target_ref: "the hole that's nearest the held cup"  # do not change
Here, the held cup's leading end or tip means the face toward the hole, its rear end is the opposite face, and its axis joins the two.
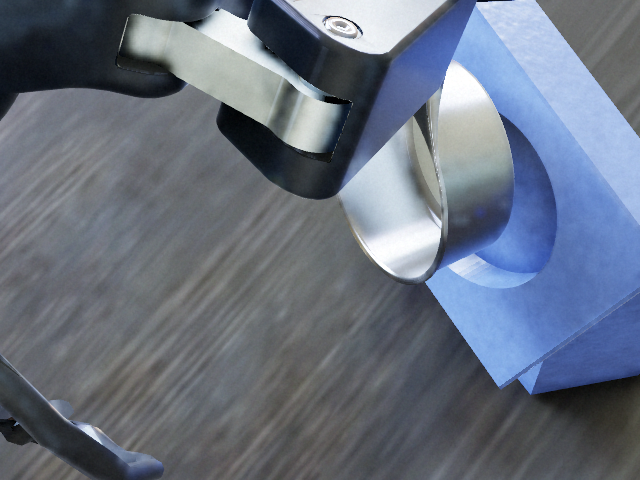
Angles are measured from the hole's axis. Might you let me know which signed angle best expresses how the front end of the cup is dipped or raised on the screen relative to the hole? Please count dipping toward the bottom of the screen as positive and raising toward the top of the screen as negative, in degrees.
+8°

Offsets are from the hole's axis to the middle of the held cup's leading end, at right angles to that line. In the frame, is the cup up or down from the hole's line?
It's up from the line in the frame.

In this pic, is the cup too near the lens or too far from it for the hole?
Too near

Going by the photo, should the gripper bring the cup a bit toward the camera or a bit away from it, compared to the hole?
A bit away from the camera, 11.4 mm.

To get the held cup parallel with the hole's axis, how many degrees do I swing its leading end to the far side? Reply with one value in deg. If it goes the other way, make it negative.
14

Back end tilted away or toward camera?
away

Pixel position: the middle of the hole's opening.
[474, 195]

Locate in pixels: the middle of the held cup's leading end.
[458, 151]

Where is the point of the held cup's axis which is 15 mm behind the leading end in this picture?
[410, 166]

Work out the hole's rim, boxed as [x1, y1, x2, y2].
[400, 98, 557, 288]

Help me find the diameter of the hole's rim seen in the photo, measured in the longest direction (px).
201

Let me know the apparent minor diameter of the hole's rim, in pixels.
141

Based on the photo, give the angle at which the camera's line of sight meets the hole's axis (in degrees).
46

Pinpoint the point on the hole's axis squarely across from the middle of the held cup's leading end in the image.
[452, 206]

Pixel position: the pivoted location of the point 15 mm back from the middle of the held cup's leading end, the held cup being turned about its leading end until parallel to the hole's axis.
[420, 169]

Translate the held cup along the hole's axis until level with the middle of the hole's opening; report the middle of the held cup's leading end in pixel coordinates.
[480, 140]
